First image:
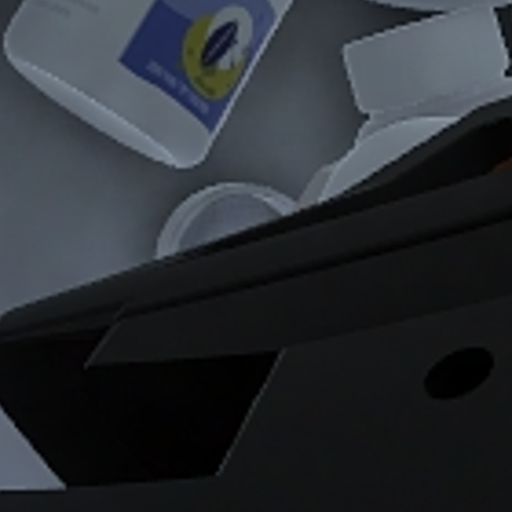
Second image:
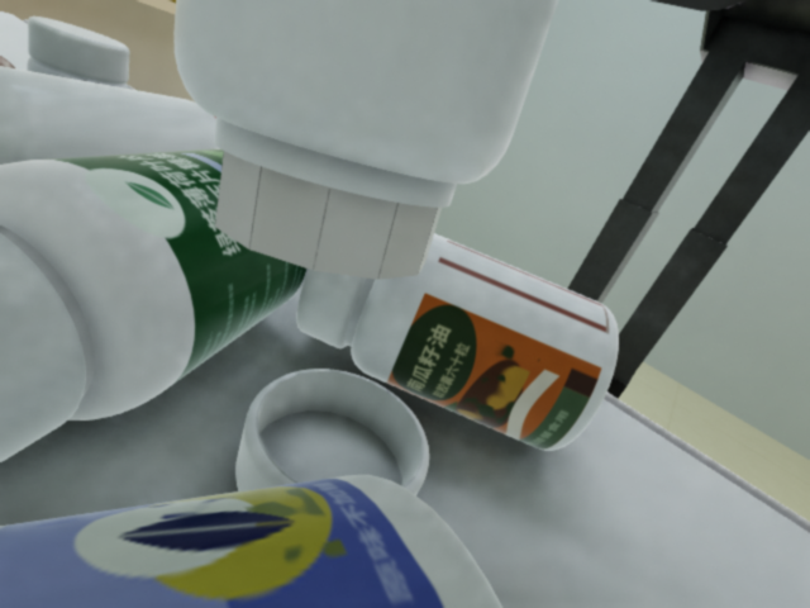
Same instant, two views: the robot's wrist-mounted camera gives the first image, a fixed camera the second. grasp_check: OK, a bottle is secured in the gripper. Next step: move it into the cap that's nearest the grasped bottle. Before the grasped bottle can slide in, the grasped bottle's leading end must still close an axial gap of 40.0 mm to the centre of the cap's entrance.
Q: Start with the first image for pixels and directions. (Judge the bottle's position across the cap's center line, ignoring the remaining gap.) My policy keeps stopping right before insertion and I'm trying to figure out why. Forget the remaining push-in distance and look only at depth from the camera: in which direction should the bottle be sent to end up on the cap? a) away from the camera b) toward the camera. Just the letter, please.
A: b

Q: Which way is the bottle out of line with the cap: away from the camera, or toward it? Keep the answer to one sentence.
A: It is out of line away from the camera.

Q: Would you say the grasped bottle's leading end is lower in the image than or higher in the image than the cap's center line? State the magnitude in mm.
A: 13 mm higher

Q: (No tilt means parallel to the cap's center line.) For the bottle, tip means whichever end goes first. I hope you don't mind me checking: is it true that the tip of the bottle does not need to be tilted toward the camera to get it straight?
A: Yes
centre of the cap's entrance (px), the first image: (249, 271)
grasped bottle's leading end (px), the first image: (364, 239)
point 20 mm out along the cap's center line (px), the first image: (279, 282)
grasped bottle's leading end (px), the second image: (325, 237)
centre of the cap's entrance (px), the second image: (344, 426)
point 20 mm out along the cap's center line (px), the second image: (373, 352)
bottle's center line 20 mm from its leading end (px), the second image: (352, 109)
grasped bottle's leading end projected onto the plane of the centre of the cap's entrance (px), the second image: (274, 415)
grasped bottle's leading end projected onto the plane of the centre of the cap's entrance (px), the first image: (291, 226)

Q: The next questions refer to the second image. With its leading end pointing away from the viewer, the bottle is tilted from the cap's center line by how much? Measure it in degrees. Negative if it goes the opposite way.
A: -5

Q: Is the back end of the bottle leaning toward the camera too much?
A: No
